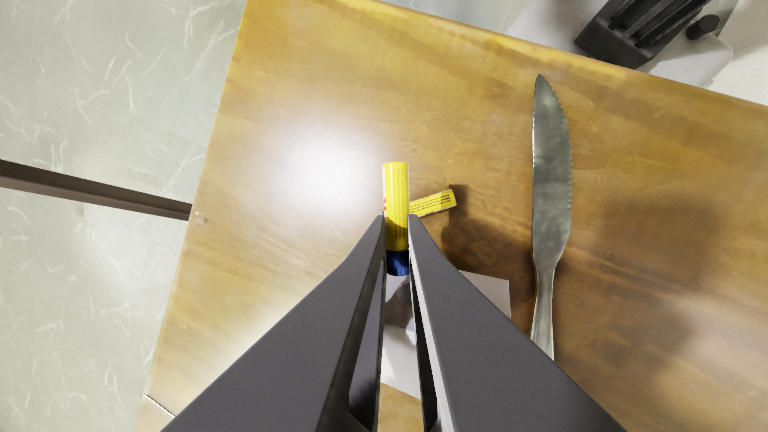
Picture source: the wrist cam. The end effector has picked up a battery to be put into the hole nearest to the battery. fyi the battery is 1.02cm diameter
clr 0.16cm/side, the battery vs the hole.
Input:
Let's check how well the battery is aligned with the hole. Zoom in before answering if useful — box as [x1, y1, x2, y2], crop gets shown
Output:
[310, 180, 470, 340]
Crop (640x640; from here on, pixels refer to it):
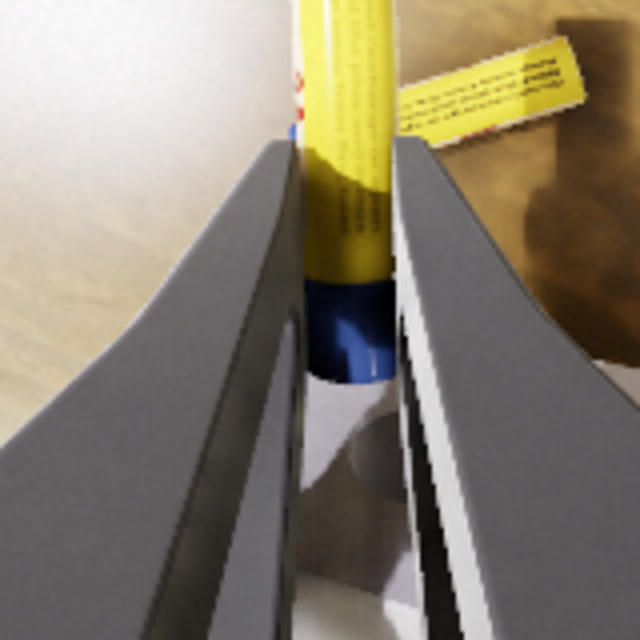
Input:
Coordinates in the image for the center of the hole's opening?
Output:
(412, 454)
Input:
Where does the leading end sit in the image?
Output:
(356, 377)
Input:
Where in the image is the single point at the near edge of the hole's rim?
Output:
(415, 504)
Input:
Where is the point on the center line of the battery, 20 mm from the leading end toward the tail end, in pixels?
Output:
(349, 181)
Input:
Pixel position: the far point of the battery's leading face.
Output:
(357, 361)
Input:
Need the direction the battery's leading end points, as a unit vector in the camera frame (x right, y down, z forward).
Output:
[0.04, 1.00, 0.09]
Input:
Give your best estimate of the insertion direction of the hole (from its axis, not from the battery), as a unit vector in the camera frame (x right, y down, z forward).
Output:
[0.06, 0.90, 0.44]
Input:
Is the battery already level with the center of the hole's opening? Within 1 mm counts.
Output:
No
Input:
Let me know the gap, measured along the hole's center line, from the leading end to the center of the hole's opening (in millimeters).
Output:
11.1
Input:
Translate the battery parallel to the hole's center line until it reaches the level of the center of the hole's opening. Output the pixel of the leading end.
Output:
(359, 459)
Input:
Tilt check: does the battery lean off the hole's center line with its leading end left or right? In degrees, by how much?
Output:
0°
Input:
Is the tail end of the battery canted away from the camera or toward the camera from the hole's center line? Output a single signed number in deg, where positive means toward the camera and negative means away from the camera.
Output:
-21
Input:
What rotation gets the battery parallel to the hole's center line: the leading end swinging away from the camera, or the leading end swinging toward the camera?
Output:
Away
